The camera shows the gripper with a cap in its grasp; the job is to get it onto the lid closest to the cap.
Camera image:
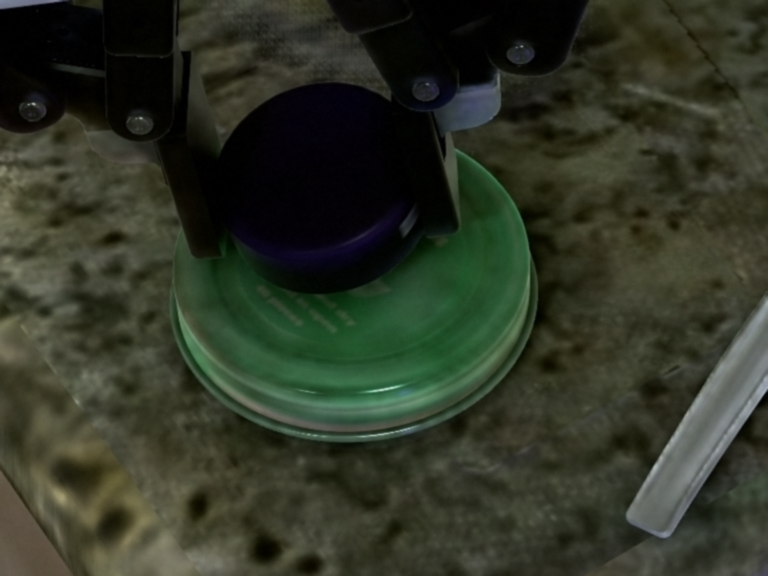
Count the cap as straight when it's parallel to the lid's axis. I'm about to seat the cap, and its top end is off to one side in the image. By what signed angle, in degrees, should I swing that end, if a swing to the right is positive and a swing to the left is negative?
10°
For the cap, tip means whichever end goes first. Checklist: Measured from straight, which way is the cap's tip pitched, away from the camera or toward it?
The tip is pitched 8° away from the camera.
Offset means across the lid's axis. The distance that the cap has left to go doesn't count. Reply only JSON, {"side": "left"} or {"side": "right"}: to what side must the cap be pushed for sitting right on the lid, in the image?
{"side": "right"}
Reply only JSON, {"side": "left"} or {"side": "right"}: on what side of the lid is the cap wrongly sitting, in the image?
{"side": "left"}
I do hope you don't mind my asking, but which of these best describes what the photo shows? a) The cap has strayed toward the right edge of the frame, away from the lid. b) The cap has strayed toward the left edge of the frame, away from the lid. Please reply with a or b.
b
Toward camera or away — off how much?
5.7 mm away from the camera.
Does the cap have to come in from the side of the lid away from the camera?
Yes
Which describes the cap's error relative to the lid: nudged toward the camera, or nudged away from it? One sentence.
It's nudged away from the camera.
